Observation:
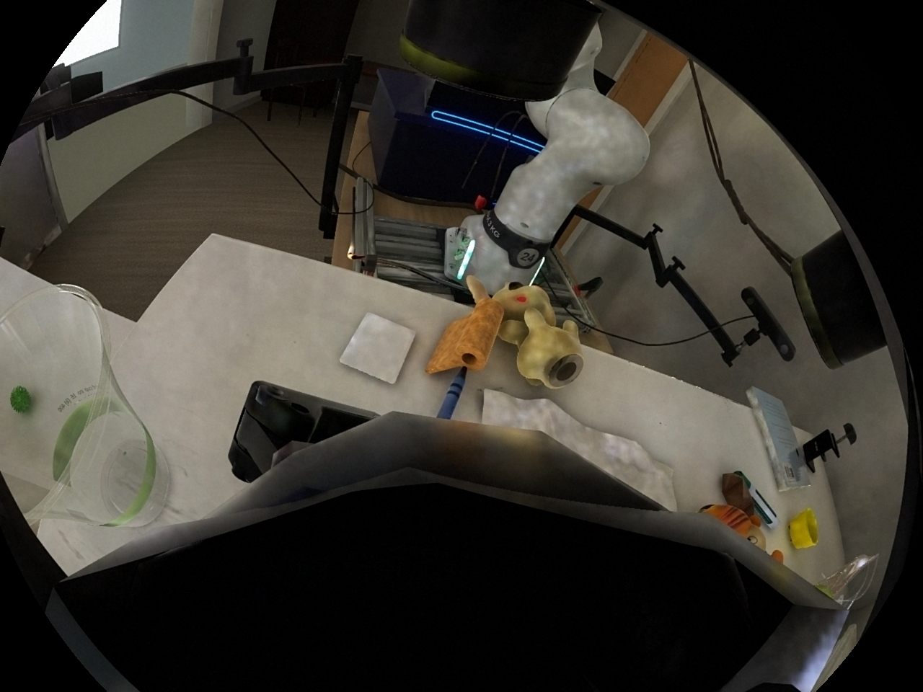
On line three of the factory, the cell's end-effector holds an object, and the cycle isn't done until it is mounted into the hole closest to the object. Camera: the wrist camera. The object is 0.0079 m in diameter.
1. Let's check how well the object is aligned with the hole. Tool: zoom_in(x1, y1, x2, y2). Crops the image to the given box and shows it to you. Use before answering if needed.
zoom_in(420, 310, 520, 410)
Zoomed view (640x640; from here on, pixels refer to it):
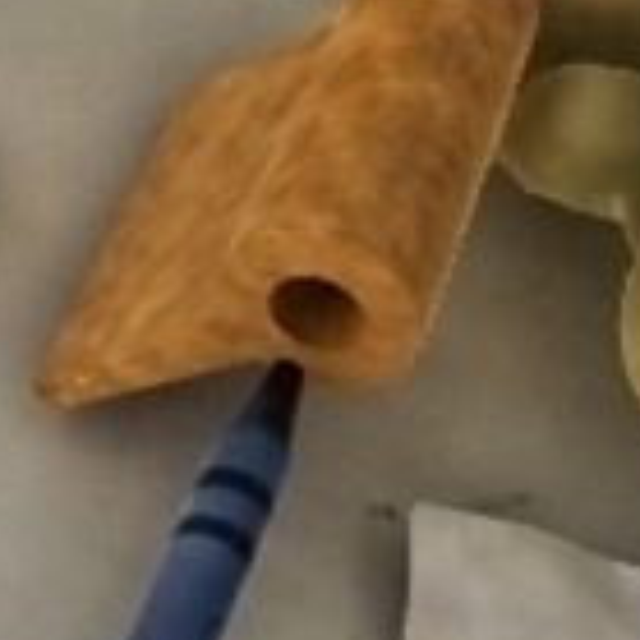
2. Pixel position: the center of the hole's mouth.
[317, 314]
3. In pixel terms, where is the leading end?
[289, 368]
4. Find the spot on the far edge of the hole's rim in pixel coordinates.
[304, 345]
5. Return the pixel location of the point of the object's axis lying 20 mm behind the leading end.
[226, 517]
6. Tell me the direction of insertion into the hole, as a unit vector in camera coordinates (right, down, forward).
[0.30, -0.67, 0.68]
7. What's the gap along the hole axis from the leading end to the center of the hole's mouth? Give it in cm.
0.2 cm
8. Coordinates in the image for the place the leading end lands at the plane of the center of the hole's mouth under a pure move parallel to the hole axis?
[296, 352]
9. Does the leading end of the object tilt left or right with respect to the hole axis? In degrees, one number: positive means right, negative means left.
0
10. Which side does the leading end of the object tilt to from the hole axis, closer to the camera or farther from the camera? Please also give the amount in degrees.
0°
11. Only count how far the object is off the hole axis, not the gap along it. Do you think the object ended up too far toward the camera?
No
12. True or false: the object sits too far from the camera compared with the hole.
True
